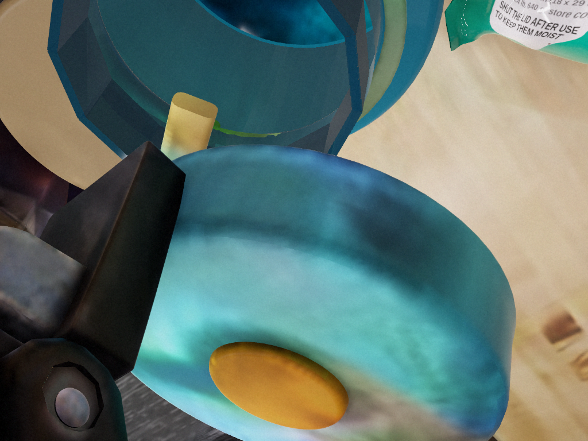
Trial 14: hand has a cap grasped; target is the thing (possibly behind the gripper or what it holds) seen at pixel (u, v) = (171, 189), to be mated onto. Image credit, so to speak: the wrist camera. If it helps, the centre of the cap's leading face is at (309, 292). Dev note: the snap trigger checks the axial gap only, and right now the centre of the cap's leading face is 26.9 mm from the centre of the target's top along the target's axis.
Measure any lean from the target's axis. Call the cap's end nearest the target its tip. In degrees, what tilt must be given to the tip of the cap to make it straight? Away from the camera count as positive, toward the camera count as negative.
+5°

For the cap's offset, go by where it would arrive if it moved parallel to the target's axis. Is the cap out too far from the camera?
No

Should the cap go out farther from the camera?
Yes

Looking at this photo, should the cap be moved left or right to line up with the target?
It should be moved left.

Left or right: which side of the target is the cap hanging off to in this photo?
right

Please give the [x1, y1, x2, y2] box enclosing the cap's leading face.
[126, 139, 515, 395]

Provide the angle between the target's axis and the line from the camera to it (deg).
46°

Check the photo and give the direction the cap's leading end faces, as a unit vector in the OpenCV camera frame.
[0.27, -0.72, 0.64]

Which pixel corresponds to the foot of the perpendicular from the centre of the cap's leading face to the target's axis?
(127, 283)

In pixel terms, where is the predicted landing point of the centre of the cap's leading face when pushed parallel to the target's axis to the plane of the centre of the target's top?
(329, 191)
